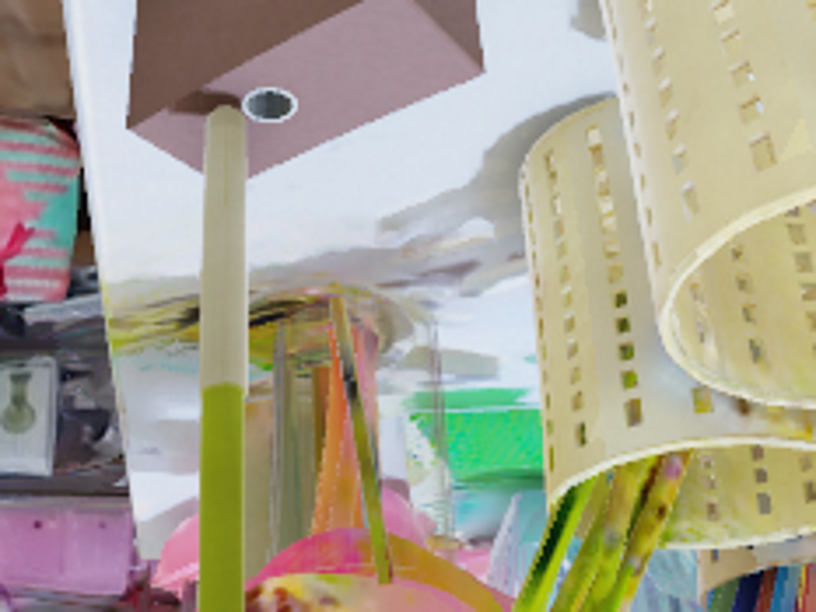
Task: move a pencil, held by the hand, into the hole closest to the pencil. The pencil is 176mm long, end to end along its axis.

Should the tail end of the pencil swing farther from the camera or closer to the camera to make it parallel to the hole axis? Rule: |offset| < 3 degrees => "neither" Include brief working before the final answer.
Leading end at x=226, y=114
50 mm back along its center line: x=223, y=327
If it were straight, that would be at x=222, y=338
The difference has a component of 10.0 px closer to the camera
At about 2.78 px/mm, that's 10.0 / 2.78 = 3.6 mm
Its tail end leans asin(3.6 / 50) = 4° that way, so its leading end points farther from the camera
Final answer: Farther
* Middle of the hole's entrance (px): x=269, y=105
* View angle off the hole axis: 50 degrees
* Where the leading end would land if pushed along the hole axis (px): x=226, y=103
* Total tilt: 4 degrees
